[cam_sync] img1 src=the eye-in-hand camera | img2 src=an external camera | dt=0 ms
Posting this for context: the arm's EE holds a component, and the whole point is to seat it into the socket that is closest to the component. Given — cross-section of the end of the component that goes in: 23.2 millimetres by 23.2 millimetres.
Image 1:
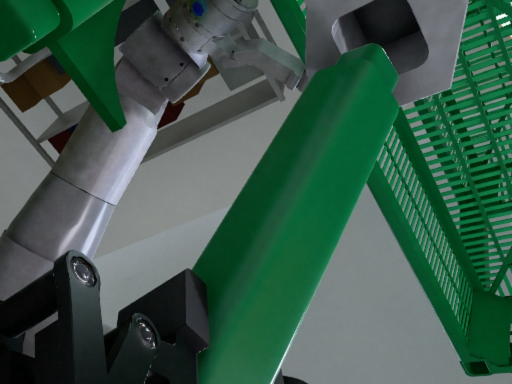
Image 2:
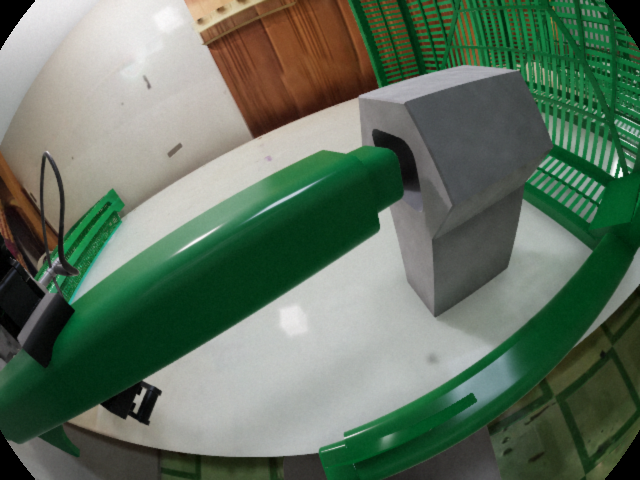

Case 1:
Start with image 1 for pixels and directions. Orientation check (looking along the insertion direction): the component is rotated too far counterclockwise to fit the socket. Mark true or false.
True
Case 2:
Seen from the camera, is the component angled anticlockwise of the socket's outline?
Yes
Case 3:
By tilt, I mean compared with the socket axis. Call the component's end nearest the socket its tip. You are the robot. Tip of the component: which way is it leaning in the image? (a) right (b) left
a
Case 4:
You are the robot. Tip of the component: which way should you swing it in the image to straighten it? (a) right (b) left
b
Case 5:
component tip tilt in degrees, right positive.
8.4
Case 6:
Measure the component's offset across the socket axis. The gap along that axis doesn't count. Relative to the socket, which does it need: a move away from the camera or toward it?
toward
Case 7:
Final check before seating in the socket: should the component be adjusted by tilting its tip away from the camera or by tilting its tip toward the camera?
It should be adjusted by tilting its tip 14.1° away from the camera.
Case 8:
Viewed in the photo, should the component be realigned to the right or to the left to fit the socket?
Right
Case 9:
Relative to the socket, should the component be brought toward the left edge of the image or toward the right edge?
It should be brought toward the right edge.
